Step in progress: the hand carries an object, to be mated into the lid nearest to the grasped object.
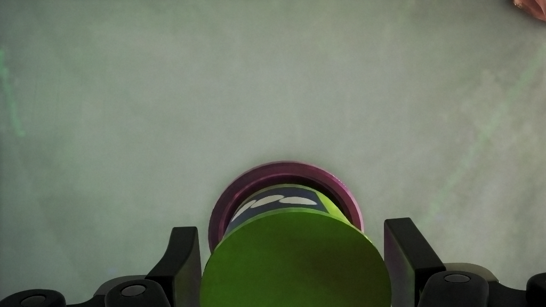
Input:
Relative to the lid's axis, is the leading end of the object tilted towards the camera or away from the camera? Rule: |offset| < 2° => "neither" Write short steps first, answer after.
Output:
If it were straight, the object would be seen about 17° from end-on
It's seen about 20° from end-on
Its back end leans 20 - 17 = 3° away from the camera, so its leading end points towards the camera
Final answer: Towards
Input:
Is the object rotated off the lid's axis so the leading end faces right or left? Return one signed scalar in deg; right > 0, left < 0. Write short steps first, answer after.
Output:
Leading end at (286, 235)
30 mm back along its center line: (287, 273)
If it were straight, that would be at (290, 267)
The difference has a component of 3.2 px left
At about 3.66 px/mm, that's 3.2 / 3.66 = 0.9 mm
Its back end leans asin(0.9 / 30) = 2° that way, so its leading end points right
Final answer: 2
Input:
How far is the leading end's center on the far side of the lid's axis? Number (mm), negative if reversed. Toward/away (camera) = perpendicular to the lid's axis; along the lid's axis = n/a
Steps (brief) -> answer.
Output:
Leading end at (286, 235), lid at (285, 235)
Gap along the axis ≈ 2.8 mm
Pushed straight in, it lands at (286, 233)
Its miss has a component of 2.2 px towards the camera
Scale that way ≈ 2.96 px/mm
Offset = 2.2 / 2.96 = 0.7 mm
Final answer: -0.7
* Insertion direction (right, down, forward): [-0.01, -0.15, 0.99]
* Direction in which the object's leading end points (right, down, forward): [0.01, -0.21, 0.98]
